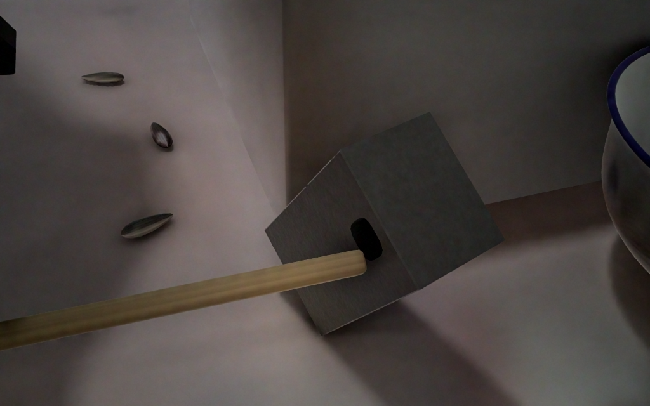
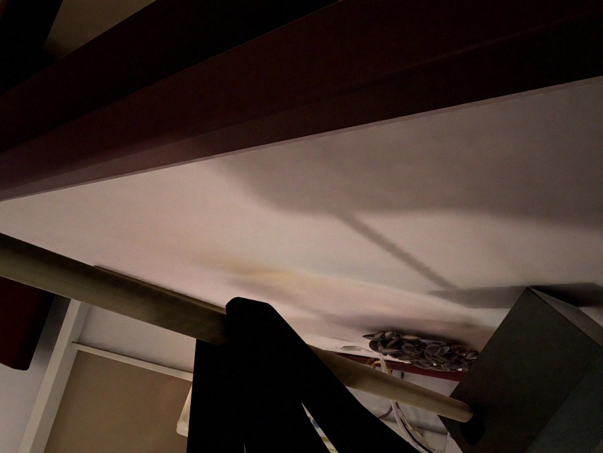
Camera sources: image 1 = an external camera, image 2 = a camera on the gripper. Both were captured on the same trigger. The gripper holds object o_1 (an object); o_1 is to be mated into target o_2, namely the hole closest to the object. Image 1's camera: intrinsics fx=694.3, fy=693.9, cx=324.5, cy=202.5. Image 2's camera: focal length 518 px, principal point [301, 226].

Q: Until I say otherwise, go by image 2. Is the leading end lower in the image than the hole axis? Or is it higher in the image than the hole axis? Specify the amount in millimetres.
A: 5 mm higher
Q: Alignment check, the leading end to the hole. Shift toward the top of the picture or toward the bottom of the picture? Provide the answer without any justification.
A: down
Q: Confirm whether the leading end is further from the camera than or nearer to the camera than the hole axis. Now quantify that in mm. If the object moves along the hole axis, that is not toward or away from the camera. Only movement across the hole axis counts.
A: 2 mm further
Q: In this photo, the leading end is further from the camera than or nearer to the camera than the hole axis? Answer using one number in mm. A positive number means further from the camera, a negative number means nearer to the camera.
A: 2
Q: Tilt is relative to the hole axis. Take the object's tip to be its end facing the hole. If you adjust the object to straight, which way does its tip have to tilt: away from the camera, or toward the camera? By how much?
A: Toward the camera, 21 degrees
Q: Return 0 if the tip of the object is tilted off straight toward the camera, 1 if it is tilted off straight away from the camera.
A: 1
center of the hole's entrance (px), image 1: [366, 239]
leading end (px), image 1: [364, 261]
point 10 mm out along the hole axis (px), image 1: [337, 254]
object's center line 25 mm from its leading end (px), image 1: [276, 279]
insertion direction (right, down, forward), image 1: [0.80, -0.37, 0.48]
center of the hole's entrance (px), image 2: [472, 427]
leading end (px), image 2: [465, 413]
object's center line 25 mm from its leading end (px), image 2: [440, 404]
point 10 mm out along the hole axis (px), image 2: [454, 424]
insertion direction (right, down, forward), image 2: [0.85, 0.32, 0.42]
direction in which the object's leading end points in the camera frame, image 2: [0.60, 0.38, 0.70]
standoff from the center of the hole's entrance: 2 mm
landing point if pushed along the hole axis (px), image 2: [469, 413]
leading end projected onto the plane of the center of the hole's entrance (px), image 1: [370, 257]
